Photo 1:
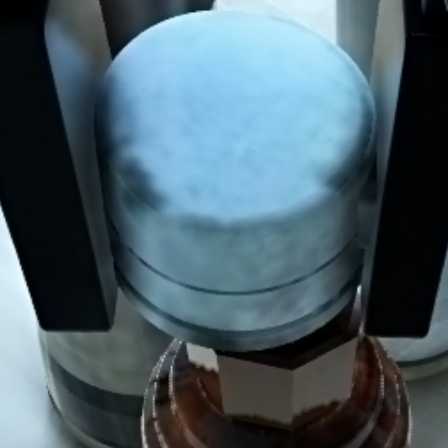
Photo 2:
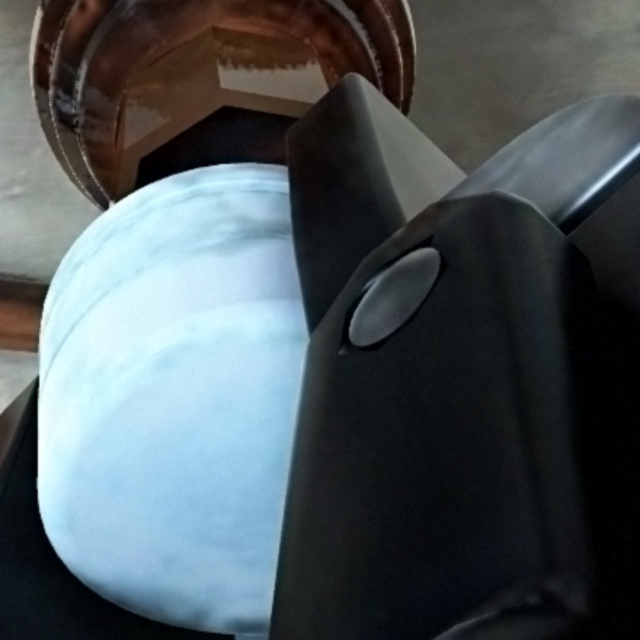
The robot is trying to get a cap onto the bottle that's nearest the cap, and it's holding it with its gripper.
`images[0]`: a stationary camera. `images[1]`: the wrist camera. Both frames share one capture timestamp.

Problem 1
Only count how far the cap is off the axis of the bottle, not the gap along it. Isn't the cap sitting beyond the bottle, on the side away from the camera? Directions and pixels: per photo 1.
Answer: No
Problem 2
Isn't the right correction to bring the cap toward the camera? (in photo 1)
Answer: No
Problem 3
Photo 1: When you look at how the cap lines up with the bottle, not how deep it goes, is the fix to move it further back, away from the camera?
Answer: Yes
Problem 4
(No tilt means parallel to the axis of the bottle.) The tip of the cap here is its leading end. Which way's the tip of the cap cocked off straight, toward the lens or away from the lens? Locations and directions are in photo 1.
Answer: Away
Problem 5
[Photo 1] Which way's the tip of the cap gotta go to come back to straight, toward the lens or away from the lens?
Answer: Toward
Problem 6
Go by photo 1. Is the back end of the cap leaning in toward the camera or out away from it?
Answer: toward
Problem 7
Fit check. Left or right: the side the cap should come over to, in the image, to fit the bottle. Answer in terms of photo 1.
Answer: Right
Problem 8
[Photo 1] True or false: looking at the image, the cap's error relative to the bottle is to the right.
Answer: False
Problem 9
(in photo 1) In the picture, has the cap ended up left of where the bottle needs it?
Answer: Yes
